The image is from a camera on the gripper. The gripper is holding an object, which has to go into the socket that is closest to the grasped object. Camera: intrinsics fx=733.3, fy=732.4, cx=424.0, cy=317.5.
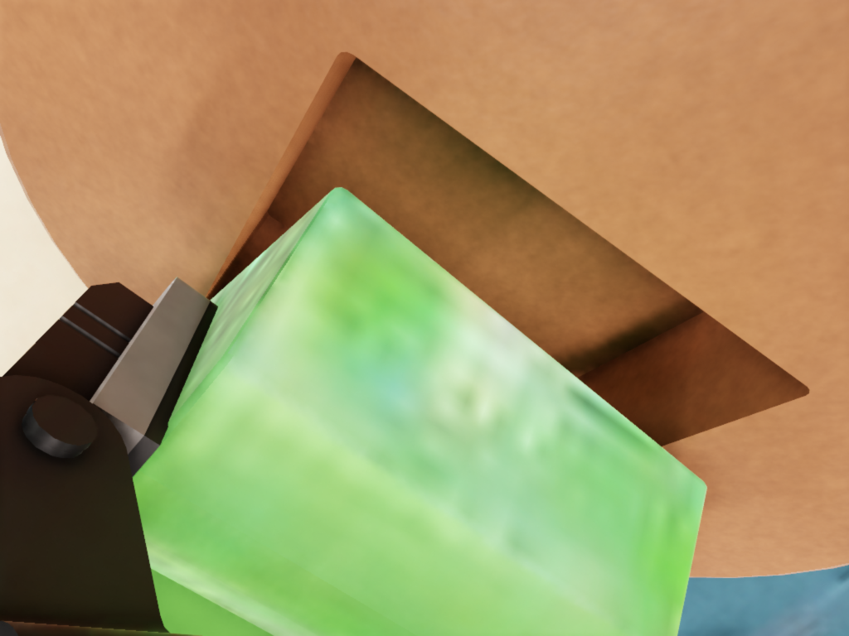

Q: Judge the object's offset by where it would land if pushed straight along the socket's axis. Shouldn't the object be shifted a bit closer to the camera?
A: Yes
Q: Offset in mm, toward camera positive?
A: -12.9 mm
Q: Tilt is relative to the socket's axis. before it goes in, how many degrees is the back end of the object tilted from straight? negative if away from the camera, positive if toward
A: -4°
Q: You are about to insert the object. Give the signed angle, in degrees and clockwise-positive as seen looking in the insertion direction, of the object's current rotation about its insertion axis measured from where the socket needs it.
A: +8°
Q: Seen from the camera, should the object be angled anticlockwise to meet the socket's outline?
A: Yes
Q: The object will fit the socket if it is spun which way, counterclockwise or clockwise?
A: counterclockwise
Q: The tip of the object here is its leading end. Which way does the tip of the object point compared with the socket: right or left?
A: Right
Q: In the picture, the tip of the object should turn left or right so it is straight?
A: left
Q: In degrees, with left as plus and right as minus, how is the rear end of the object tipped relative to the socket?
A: +2°
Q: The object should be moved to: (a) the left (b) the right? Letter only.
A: b
